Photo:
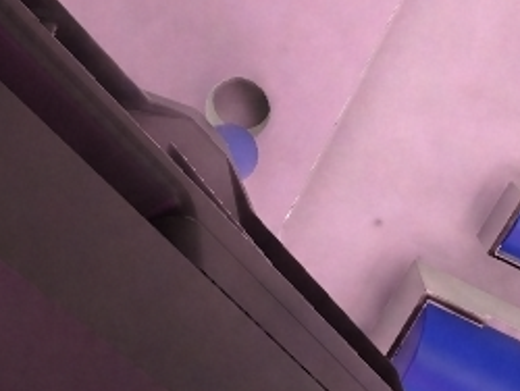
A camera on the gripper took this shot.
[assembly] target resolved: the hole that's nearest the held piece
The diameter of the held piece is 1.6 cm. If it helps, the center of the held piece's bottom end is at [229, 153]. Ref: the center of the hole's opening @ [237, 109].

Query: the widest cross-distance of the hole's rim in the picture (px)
64 px
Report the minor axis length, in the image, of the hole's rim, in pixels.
62 px
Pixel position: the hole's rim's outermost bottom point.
[236, 141]
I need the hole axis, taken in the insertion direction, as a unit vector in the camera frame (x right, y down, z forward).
[0.19, -0.23, 0.96]
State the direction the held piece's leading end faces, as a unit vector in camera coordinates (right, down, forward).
[0.36, -0.07, 0.93]
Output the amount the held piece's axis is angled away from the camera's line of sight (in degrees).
17 degrees
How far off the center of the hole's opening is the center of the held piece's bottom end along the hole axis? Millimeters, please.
Unclear from nearly end-on: probably 0 to 15 mm. A look from the side would help.
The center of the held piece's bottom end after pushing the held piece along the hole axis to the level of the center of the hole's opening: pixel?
[231, 148]
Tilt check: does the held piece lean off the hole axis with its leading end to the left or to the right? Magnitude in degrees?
Can't tell exactly from this view: somewhere between 21 degrees left and 16 degrees right. I'd look again from closer, or from another side.
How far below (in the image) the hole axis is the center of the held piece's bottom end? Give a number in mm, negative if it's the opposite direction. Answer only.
10.7
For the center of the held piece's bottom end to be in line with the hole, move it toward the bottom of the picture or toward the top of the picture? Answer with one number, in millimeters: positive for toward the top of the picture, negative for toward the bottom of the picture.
10.7
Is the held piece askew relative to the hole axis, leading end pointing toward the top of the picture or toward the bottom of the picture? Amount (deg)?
Can't tell exactly from this view: somewhere between 22 degrees up and 14 degrees down. I'd look again from closer, or from another side.
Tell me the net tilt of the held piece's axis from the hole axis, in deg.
13 degrees
